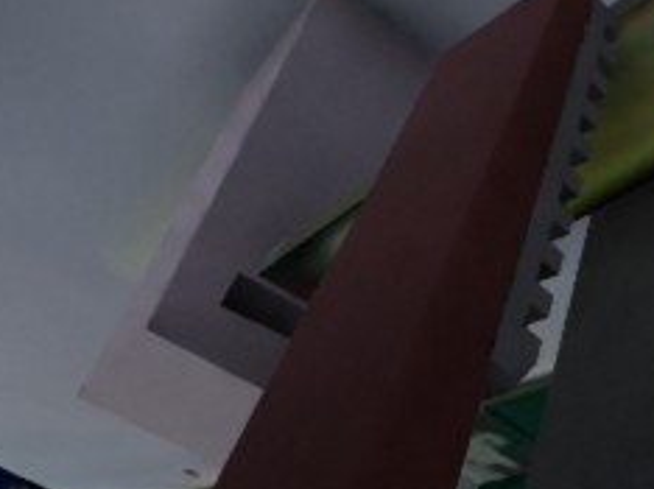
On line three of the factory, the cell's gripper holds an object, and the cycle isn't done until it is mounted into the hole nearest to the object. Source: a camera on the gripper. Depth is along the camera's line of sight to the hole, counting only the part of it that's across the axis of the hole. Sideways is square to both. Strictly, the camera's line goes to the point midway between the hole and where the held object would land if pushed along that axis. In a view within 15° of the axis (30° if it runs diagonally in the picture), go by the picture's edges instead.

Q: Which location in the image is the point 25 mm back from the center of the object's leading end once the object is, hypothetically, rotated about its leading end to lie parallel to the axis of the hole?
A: (405, 228)
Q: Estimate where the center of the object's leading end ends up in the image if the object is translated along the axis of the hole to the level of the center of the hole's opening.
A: (287, 317)
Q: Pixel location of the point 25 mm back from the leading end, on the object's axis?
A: (435, 220)
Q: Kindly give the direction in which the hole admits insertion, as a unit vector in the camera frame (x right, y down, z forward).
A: [-0.54, 0.34, 0.77]
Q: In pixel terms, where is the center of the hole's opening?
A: (287, 321)
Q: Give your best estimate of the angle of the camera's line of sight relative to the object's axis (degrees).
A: 45
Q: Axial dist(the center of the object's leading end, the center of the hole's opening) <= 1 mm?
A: no
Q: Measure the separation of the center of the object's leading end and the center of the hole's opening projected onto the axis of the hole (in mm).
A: 8.6
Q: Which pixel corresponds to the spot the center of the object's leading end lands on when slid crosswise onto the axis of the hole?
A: (313, 302)
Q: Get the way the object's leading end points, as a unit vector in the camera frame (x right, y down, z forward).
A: [-0.68, 0.39, 0.62]
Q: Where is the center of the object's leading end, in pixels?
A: (312, 297)
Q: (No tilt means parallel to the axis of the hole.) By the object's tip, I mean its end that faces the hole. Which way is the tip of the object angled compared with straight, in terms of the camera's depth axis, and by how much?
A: Toward the camera, 12°
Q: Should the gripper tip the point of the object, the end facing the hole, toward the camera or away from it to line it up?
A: Away from it
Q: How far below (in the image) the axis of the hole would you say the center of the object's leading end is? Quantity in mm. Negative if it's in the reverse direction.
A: -0.6
